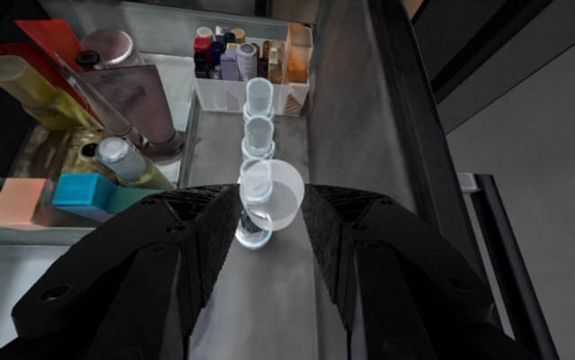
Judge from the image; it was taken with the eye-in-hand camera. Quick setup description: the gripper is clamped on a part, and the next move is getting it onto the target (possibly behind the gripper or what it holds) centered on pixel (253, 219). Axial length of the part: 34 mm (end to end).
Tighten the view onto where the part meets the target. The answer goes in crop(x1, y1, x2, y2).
crop(220, 160, 320, 260)
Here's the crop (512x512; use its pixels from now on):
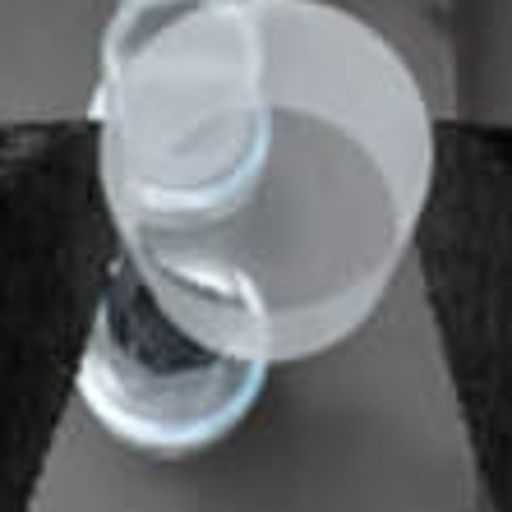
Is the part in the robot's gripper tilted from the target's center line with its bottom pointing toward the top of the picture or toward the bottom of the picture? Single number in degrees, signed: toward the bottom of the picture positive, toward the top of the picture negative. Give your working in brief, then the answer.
Bottom at (268, 229)
30 mm back along its center line: (267, 156)
If it were straight, that would be at (293, 148)
The difference has a component of 8.7 px toward the bottom of the picture
At about 9.74 px/mm, that's 8.7 / 9.74 = 0.9 mm
Its rear end leans asin(0.9 / 30) = 2° that way, so its bottom points toward the top of the picture
So: -2
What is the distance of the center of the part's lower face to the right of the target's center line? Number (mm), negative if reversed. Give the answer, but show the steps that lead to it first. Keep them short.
Bottom at (268, 229), target at (173, 304)
Gap along the axis ≈ 75.0 mm
Pushed straight on, it lands at (234, 341)
Its miss has a component of 62.3 px to the right
Scale that way ≈ 5.61 px/mm
Offset = 62.3 / 5.61 = 11.1 mm
So: 11.1
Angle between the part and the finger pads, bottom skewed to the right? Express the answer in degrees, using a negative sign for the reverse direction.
0
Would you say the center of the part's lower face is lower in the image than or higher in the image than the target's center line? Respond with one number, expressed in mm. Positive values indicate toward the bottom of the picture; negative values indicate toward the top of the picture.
6.3
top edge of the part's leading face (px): (271, 107)
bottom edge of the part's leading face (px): (265, 361)
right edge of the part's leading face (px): (398, 232)
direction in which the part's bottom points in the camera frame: [-0.06, 0.34, 0.94]
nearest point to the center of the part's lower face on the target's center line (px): (178, 175)
